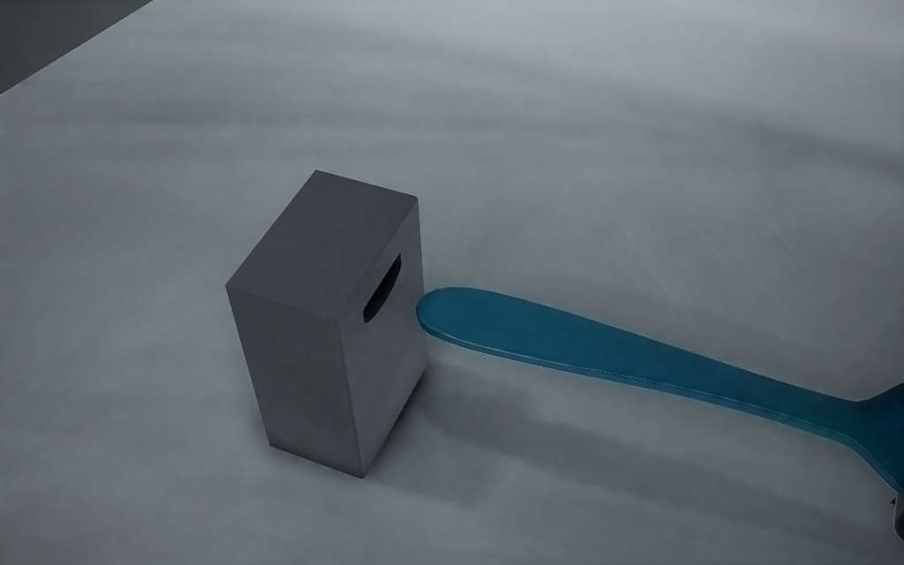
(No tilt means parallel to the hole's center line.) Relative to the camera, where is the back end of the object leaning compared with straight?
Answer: Away from the camera
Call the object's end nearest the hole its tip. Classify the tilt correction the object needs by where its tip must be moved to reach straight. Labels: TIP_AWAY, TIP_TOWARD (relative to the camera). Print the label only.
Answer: TIP_AWAY
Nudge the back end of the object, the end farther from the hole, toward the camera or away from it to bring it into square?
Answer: Toward the camera
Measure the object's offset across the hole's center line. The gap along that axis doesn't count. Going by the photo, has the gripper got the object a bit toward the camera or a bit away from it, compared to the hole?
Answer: A bit away from the camera, 7.7 mm.
